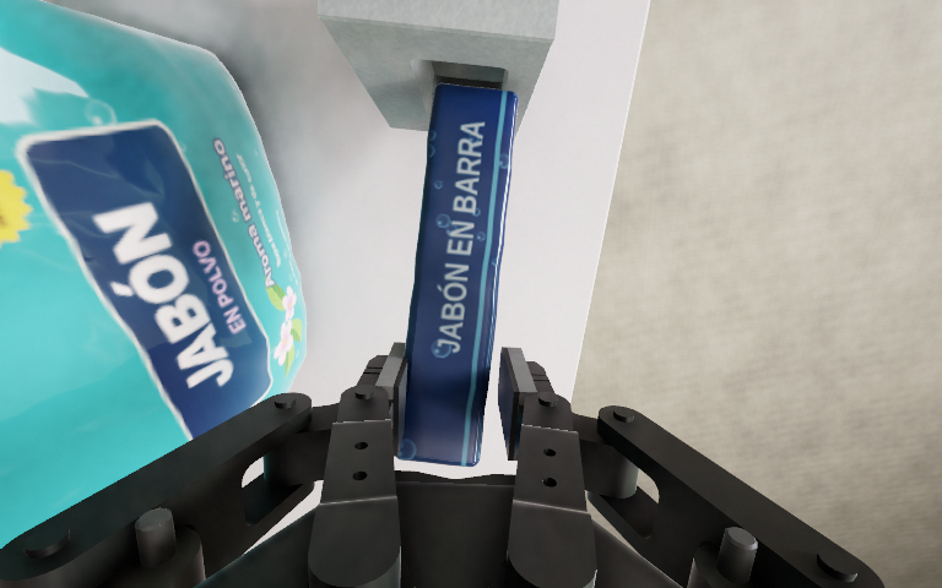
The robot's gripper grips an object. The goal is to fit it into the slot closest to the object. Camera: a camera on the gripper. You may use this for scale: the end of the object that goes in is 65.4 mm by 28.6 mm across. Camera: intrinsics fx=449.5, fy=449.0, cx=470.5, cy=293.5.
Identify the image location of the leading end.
[474, 122]

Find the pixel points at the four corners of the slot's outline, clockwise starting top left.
[408, 57], [510, 68], [497, 130], [429, 123]

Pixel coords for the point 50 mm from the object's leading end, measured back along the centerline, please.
[460, 249]

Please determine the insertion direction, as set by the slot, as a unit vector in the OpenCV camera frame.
[0.10, -0.99, -0.09]

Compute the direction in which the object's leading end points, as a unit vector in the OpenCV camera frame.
[0.11, -0.99, 0.01]

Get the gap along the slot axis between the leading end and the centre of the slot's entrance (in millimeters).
5.0 mm

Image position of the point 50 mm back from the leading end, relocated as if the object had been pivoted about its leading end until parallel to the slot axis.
[461, 250]

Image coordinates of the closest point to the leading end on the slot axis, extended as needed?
[460, 115]

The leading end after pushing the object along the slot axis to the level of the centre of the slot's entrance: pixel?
[475, 109]

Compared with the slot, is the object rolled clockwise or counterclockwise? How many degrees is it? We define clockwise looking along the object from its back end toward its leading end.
clockwise, 1°

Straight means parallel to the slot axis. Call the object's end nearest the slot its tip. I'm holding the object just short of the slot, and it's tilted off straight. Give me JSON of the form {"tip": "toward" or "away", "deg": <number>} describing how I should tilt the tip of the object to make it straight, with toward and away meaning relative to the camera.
{"tip": "toward", "deg": 6}

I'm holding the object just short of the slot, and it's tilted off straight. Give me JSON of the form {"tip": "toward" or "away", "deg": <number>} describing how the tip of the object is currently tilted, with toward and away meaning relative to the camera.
{"tip": "away", "deg": 6}

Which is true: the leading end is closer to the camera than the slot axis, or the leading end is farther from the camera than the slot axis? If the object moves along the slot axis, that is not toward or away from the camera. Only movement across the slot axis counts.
farther

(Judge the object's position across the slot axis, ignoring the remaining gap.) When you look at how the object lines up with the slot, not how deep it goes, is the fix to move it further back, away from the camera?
No

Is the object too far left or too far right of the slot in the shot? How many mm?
Right, 5.4 mm

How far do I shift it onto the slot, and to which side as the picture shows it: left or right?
5.4 mm to the left

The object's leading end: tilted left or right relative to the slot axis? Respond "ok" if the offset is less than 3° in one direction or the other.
ok
